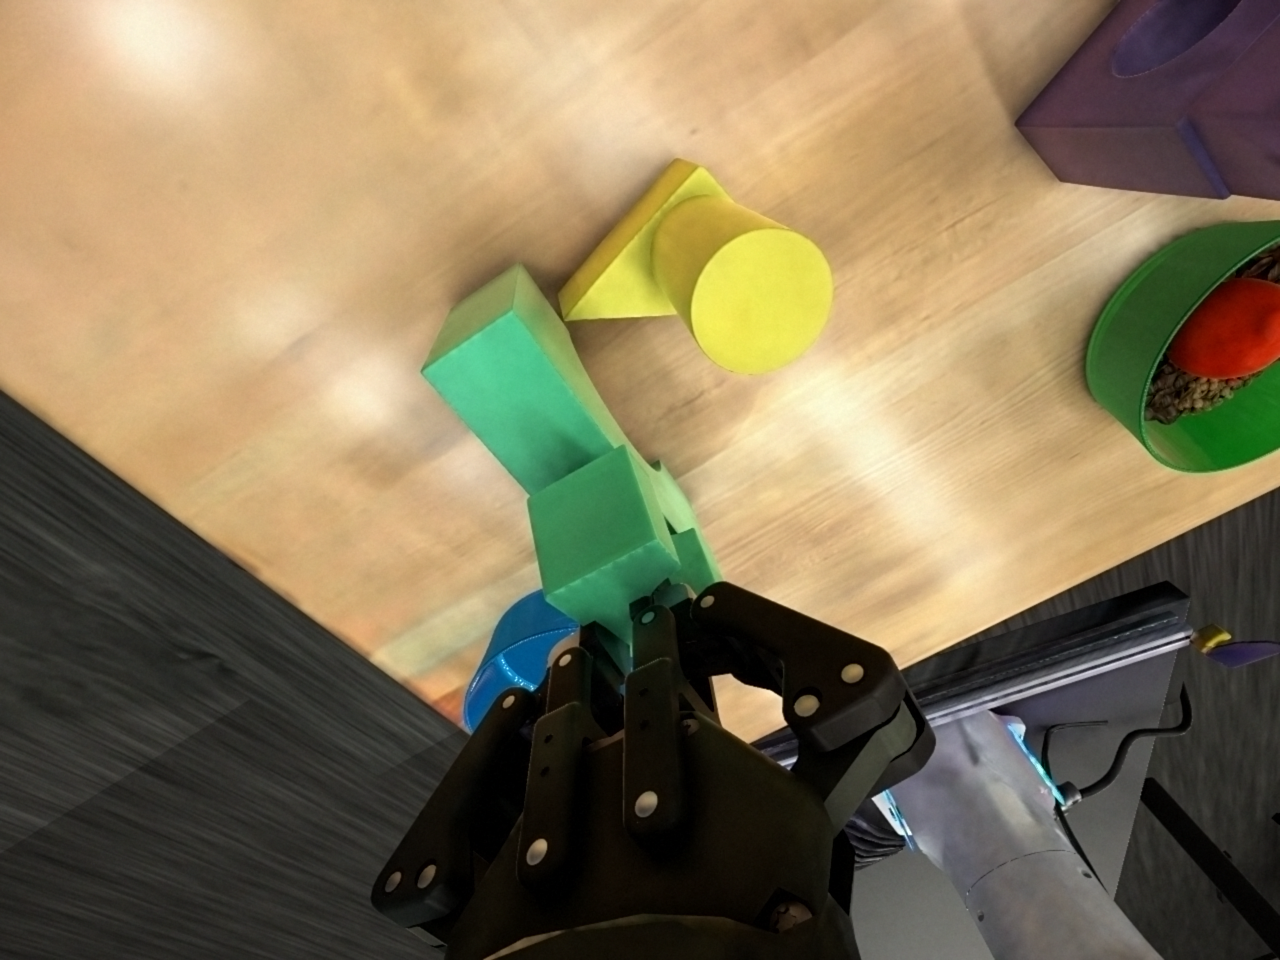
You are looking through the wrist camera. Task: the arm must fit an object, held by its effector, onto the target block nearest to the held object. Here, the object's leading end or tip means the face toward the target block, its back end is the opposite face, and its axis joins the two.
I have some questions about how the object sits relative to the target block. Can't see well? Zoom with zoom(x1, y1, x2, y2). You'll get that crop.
zoom(280, 210, 850, 780)
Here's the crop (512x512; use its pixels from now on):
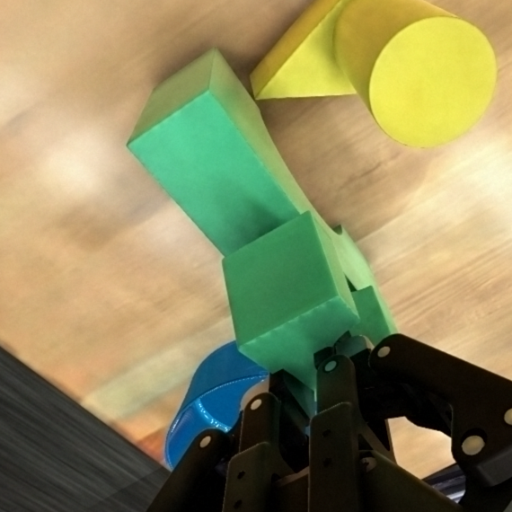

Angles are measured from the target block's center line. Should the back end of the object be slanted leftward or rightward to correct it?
It should be slanted leftward.

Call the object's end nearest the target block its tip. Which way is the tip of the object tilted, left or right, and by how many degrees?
Left, 5 degrees

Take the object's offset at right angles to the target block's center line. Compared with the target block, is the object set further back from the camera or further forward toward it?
Further back

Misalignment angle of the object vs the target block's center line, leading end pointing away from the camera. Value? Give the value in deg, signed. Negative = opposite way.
-17

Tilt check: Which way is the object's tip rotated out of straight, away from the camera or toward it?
The tip is rotated 17° toward the camera.

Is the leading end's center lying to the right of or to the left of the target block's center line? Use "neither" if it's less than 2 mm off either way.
right

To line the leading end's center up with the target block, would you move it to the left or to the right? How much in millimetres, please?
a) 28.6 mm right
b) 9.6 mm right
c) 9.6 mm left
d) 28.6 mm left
c

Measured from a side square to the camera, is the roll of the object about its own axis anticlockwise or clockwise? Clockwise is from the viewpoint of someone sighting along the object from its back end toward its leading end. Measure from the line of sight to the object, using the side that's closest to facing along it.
anticlockwise

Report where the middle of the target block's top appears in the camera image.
(284, 264)

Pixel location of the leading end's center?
(311, 283)

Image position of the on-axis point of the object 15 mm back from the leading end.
(320, 313)

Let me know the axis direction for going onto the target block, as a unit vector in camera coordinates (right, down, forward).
[-0.13, -0.51, 0.85]

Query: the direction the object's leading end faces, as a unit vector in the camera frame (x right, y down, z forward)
[-0.25, -0.72, 0.65]

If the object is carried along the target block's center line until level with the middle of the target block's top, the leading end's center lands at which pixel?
(308, 265)

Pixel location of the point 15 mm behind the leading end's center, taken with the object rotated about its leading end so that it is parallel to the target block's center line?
(316, 306)
